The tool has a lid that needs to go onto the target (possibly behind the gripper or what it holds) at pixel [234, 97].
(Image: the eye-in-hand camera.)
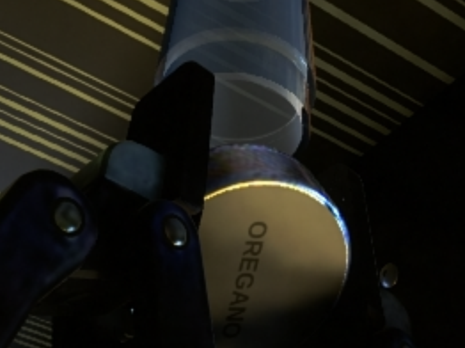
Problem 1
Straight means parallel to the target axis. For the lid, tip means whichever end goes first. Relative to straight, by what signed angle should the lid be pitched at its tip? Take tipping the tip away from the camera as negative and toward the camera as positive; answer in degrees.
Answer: +21°
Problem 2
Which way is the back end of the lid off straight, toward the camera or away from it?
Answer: Toward the camera, by 21°.
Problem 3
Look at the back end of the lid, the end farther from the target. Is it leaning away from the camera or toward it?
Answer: Toward it
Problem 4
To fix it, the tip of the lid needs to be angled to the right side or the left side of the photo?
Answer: It needs to be angled to the right side.
